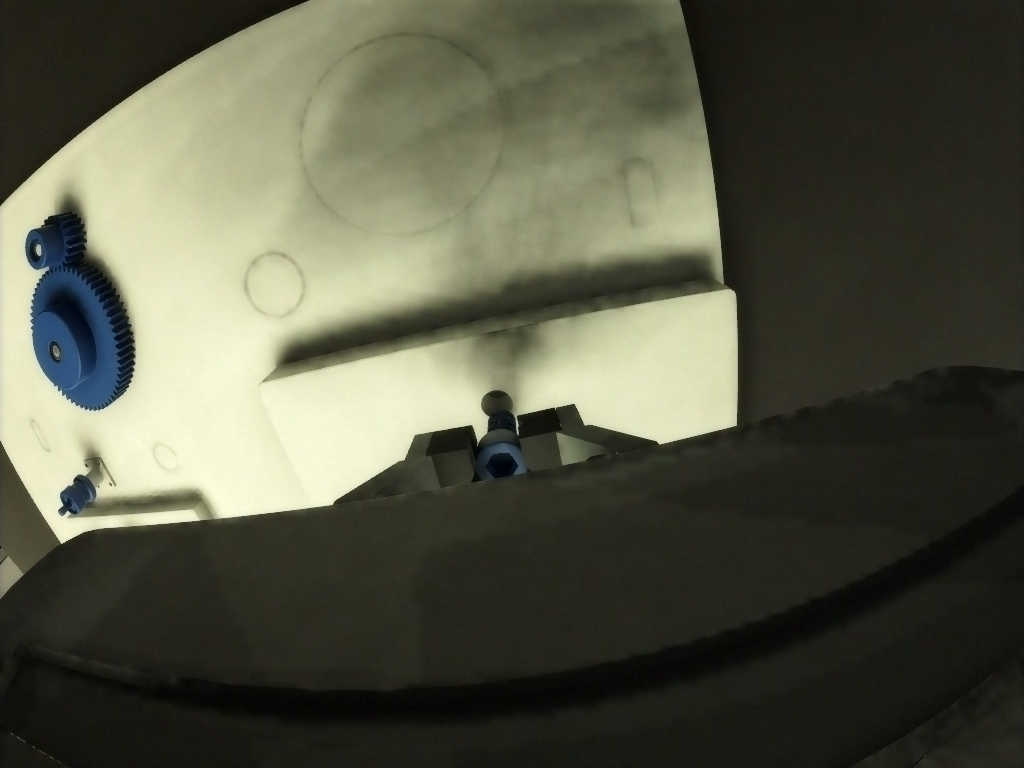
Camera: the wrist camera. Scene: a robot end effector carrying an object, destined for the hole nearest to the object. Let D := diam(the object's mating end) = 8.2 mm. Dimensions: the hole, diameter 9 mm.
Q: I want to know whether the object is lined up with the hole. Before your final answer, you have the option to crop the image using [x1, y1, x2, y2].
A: [440, 360, 590, 510]
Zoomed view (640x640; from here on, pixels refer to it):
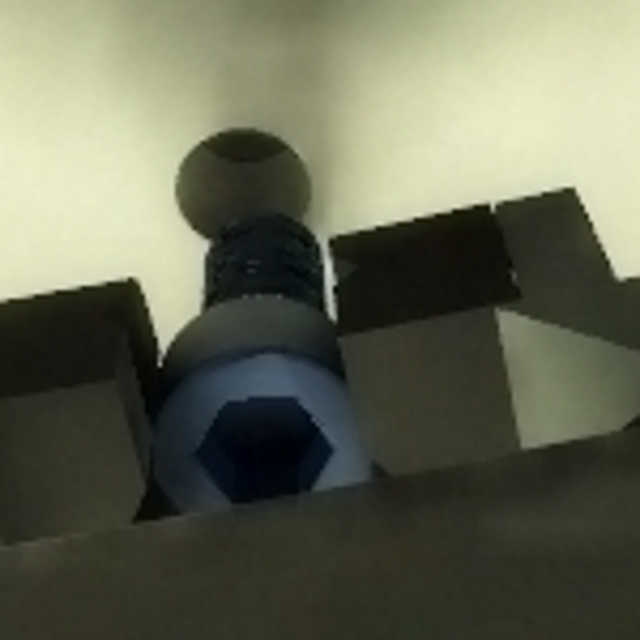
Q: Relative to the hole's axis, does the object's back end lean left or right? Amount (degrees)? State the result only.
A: 0°
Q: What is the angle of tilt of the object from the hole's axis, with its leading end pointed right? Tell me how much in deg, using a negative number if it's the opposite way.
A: 0
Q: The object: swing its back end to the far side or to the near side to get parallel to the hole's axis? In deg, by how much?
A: far side, 7°
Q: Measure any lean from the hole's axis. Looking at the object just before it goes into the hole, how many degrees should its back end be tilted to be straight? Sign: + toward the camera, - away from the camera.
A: -7°
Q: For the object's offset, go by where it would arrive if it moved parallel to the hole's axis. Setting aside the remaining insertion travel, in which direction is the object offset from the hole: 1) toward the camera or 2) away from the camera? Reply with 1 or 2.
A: 2
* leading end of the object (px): (264,264)
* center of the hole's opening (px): (242,191)
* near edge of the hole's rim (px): (244,131)
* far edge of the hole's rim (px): (241,248)
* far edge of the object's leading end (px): (262,320)
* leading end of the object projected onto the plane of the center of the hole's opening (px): (264,239)
